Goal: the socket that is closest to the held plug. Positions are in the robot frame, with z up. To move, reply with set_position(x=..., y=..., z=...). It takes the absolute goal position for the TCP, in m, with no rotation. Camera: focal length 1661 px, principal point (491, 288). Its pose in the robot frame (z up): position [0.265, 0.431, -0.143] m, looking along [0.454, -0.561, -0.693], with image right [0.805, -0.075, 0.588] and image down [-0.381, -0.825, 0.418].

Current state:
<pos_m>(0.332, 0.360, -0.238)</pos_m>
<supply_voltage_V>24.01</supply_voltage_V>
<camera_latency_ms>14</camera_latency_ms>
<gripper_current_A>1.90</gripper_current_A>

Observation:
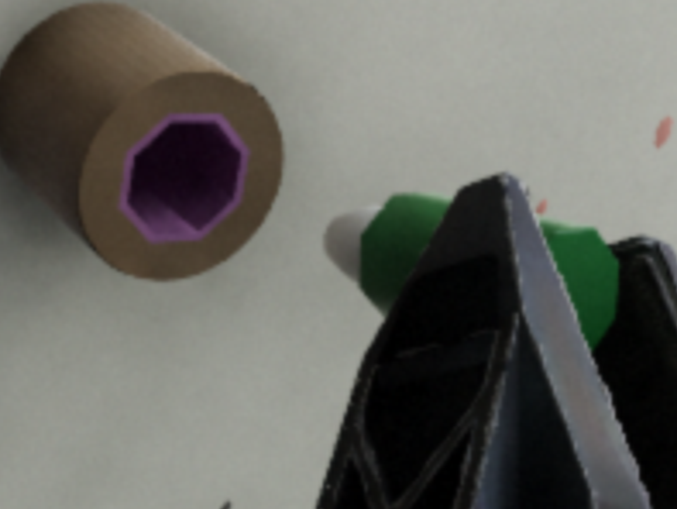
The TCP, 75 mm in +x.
set_position(x=0.407, y=0.360, z=-0.238)
